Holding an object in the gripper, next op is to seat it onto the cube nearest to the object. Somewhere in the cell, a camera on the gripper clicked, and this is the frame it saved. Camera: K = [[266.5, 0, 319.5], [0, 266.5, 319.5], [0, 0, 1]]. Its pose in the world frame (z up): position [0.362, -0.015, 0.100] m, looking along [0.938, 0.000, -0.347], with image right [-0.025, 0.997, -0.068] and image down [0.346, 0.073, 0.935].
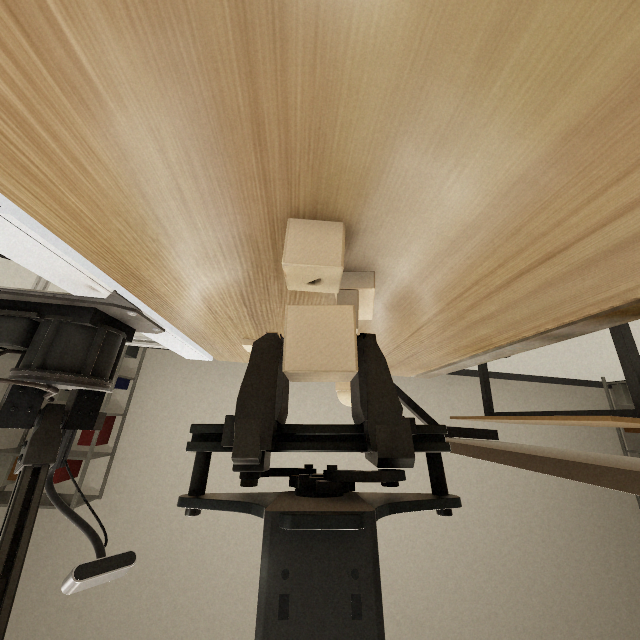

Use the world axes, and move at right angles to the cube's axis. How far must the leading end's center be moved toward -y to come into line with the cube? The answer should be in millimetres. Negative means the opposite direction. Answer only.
6

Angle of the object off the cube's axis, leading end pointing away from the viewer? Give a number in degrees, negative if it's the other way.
1

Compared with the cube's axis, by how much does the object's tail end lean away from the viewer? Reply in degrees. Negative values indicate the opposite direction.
-1

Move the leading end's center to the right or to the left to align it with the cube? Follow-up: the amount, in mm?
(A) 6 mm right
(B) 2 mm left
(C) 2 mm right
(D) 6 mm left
D

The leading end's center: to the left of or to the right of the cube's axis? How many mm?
Right, 6 mm

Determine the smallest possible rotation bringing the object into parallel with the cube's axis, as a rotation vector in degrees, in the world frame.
[4, 1, 0]

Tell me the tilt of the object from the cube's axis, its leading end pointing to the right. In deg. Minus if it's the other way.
-4

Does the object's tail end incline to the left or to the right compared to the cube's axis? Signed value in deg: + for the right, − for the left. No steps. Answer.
4

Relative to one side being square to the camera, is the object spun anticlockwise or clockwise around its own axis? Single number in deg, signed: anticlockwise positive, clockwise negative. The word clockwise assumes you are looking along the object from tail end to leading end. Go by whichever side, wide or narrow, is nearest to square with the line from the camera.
0

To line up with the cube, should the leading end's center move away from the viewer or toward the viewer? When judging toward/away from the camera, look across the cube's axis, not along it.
Away

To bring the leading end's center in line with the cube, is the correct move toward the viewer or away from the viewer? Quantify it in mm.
Away, 8 mm

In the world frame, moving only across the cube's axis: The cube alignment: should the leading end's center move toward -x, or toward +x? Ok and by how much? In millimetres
+x, 8 mm

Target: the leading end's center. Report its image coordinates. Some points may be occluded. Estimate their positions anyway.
(320,316)

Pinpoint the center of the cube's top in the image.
(312,280)

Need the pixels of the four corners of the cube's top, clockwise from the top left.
(281,264), (344,268), (338,294), (286,290)

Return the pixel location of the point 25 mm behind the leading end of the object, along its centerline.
(320,367)

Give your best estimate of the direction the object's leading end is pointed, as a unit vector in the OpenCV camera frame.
[0.00, -0.94, 0.35]

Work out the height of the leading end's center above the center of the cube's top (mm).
24 mm

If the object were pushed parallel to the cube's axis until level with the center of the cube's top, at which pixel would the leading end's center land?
(323,274)

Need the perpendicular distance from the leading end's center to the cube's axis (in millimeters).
10 mm
